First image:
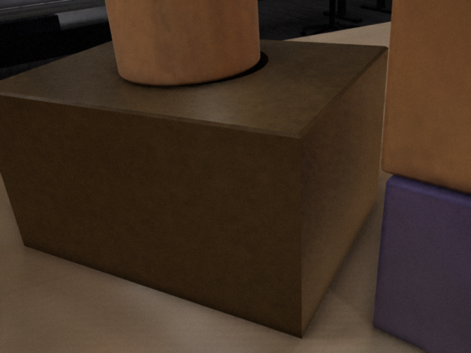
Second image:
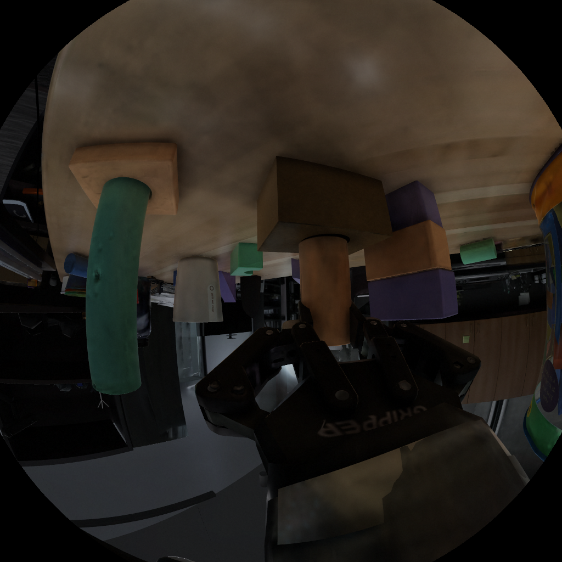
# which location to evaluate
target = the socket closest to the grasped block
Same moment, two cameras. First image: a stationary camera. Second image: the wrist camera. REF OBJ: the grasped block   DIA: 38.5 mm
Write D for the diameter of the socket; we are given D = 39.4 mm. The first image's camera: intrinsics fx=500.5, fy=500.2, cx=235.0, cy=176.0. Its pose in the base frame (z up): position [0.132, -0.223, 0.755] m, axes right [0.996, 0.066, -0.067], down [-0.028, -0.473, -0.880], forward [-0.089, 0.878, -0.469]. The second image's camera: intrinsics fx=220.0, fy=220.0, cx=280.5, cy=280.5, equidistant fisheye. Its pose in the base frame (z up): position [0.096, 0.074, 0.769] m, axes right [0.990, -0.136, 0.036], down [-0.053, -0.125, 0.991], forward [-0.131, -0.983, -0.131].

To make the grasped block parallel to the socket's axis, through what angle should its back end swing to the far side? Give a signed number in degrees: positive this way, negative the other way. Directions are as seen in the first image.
0
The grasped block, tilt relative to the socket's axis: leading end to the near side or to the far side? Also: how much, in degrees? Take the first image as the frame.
0°
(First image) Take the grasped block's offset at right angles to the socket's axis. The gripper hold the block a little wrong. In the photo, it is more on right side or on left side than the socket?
Left side
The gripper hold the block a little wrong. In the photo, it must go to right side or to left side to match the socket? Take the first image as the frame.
Right side
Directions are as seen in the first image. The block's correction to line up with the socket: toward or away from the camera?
Away
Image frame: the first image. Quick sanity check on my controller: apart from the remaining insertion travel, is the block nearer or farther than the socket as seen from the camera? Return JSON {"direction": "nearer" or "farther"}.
{"direction": "nearer"}
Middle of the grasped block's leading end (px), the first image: (190, 64)
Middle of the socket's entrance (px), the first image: (197, 63)
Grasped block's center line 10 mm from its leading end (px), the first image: (185, 26)
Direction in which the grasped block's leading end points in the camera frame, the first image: [0.08, 0.88, 0.47]
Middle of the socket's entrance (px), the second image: (325, 242)
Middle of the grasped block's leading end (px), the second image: (322, 243)
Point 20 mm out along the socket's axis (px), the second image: (327, 267)
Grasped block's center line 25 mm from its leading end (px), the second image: (324, 275)
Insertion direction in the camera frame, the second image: [-0.04, -0.99, 0.13]
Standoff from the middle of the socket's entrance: 0.5 mm
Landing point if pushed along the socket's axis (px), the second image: (322, 243)
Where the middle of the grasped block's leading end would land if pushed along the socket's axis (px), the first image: (190, 65)
